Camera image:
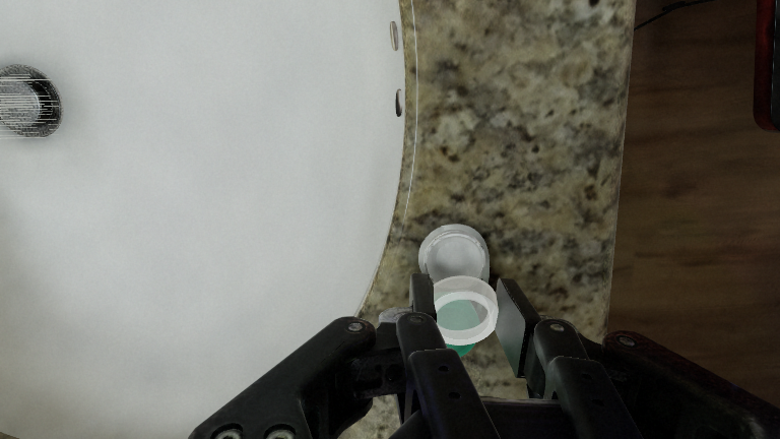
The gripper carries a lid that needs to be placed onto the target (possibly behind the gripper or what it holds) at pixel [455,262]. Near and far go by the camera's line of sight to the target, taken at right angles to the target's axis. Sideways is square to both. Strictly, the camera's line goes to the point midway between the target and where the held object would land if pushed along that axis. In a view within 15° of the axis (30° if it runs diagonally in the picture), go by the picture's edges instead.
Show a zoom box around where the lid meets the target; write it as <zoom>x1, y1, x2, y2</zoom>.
<zoom>380, 190, 570, 380</zoom>
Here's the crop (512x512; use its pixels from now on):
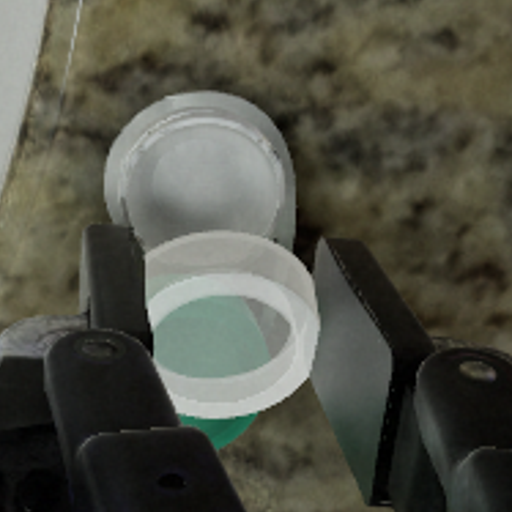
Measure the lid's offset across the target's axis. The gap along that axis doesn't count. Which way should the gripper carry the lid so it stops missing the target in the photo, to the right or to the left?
It should carry it to the right.
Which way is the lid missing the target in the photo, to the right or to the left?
It's missing it to the left.
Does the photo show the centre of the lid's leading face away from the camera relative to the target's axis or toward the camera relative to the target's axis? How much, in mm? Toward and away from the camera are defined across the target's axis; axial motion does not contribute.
14 mm away
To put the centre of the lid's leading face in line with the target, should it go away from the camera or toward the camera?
toward
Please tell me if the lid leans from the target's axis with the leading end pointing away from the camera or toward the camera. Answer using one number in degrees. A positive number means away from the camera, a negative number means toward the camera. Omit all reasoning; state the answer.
-13
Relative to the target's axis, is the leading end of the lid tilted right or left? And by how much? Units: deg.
6° right
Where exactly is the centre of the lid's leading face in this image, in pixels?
(213, 309)
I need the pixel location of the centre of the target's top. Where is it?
(203, 195)
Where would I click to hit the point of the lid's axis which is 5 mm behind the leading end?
(217, 332)
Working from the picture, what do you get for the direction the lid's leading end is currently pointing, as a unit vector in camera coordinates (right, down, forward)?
[0.02, -0.51, 0.86]
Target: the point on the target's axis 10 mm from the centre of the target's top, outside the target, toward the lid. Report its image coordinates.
(212, 220)
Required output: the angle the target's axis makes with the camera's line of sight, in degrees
24
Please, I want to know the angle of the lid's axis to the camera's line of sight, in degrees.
43
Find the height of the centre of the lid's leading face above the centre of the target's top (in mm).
12
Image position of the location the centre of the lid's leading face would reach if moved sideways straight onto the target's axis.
(214, 224)
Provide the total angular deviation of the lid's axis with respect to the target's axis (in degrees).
15
